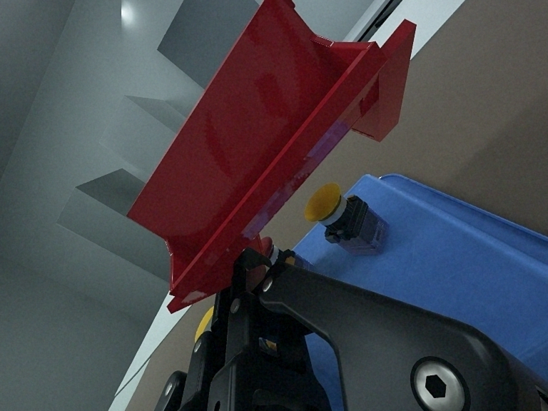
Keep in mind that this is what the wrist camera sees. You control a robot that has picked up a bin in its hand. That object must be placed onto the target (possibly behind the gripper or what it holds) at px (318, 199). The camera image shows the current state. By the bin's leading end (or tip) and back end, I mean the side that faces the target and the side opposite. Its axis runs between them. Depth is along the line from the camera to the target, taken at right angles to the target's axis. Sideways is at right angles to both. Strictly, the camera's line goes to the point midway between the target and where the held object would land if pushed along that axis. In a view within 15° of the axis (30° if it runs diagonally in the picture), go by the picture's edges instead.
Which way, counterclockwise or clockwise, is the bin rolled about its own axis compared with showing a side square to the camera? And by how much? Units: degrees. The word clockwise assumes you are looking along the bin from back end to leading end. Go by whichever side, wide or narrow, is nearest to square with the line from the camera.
6° clockwise

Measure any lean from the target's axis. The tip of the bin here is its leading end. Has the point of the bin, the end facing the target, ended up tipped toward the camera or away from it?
Away from it

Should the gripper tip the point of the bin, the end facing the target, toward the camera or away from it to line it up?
Toward the camera

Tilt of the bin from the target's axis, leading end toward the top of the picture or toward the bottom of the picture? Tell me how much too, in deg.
2° up

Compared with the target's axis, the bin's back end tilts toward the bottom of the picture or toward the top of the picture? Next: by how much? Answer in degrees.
2° down

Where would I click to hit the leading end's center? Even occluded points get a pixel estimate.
(284, 164)

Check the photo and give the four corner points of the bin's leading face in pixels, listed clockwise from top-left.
(301, 96), (400, 123), (255, 276), (236, 180)

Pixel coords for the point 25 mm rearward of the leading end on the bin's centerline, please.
(260, 145)

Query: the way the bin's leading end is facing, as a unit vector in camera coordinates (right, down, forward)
[0.74, 0.47, 0.47]

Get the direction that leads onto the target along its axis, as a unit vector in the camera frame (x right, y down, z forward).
[0.77, 0.57, 0.28]

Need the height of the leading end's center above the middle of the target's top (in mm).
42.2

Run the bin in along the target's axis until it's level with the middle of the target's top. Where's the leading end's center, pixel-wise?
(322, 194)
